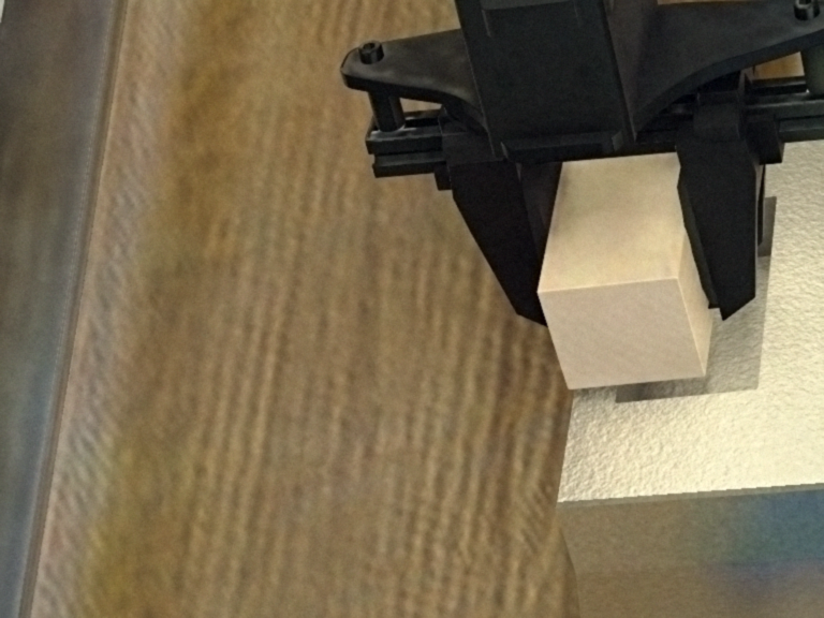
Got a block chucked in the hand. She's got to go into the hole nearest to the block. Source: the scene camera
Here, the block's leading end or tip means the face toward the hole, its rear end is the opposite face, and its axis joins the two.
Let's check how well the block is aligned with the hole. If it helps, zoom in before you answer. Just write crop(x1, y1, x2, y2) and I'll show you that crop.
crop(434, 80, 824, 470)
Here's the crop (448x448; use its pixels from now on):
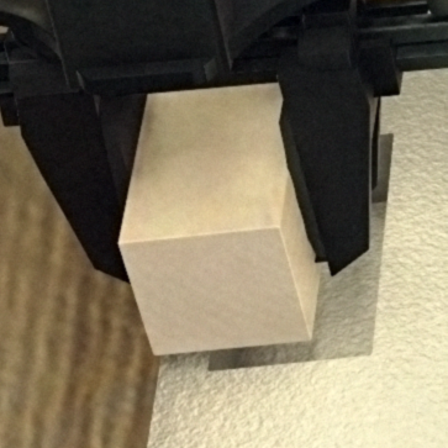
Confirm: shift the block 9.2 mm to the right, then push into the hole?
Yes. It's already straight, so go ahead.
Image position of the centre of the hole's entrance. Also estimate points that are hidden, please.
[303, 249]
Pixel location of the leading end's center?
[249, 238]
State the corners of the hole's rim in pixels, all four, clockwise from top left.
[239, 148], [394, 133], [371, 358], [207, 371]
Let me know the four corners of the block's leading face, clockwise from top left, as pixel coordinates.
[192, 140], [341, 126], [311, 344], [153, 356]
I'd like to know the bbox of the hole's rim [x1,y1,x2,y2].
[207, 133, 394, 371]
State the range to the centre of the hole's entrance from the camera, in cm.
69.5 cm
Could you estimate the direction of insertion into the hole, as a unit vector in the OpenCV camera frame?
[0.25, 0.73, 0.63]
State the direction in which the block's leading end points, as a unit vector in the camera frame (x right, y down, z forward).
[0.25, 0.74, 0.63]
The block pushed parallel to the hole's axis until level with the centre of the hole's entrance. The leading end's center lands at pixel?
[256, 260]
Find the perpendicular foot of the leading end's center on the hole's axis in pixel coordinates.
[297, 226]
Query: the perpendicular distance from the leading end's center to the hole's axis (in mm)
9.2 mm
